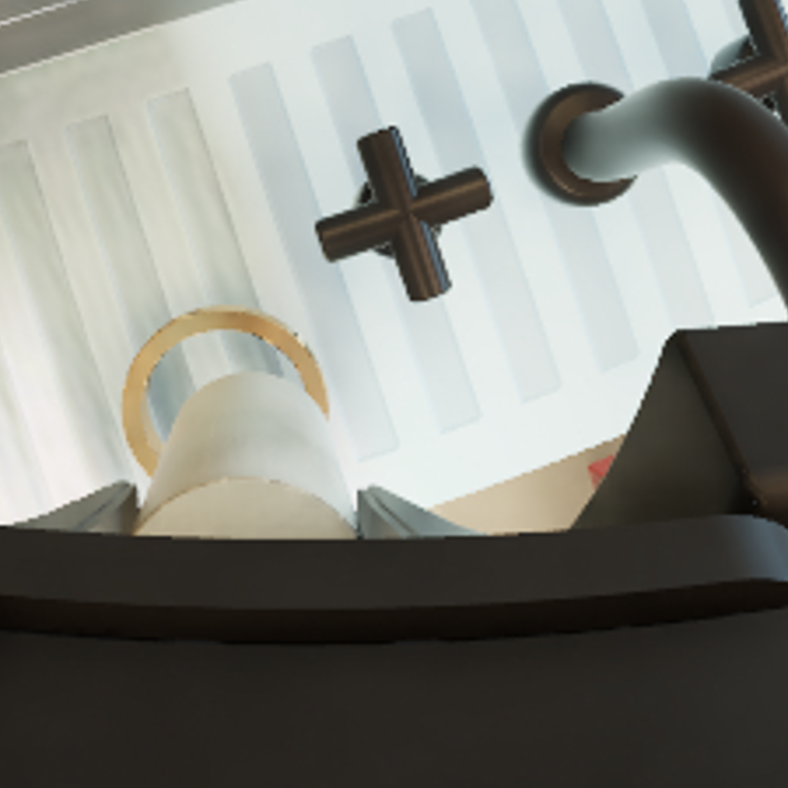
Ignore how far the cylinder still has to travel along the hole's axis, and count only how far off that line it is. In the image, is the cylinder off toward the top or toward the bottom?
Bottom

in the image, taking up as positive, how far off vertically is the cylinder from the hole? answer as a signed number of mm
-5 mm

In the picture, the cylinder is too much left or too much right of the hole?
Too much right

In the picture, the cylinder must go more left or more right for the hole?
More left
